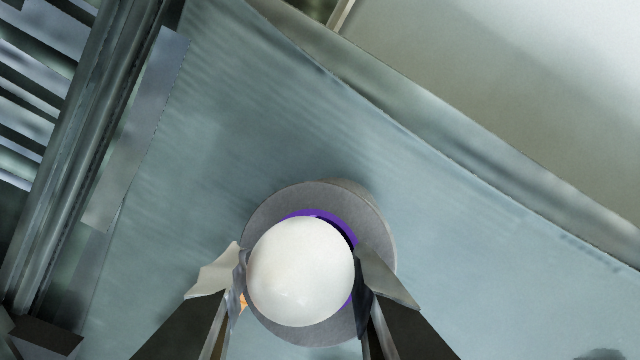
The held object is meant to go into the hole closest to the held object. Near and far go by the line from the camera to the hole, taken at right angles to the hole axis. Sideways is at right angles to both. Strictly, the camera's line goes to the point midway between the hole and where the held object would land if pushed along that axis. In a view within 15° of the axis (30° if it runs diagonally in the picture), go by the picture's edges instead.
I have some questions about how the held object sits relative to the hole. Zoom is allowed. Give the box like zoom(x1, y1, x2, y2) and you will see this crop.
zoom(210, 180, 390, 360)
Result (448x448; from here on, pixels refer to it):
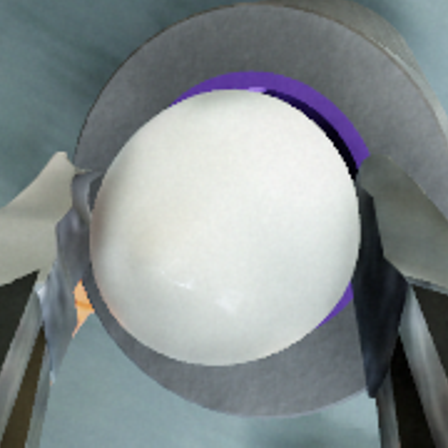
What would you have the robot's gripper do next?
Tilt the held object's rear end 3° up in the image, pivoting on its leading end. Move the held object 1 mm up in the image and 2 mm away from the camera. Then guide it straight in.
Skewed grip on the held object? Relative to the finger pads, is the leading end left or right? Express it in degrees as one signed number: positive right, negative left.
+20
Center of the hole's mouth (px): [251, 203]
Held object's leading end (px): [236, 217]
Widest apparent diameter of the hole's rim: 238 px
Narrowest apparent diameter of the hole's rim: 219 px
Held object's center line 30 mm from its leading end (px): [164, 259]
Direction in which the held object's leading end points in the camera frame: [0.24, 0.08, 0.97]
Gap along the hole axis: 16 mm
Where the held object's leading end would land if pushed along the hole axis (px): [264, 206]
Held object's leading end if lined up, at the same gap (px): [222, 214]
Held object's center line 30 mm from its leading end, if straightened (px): [163, 246]
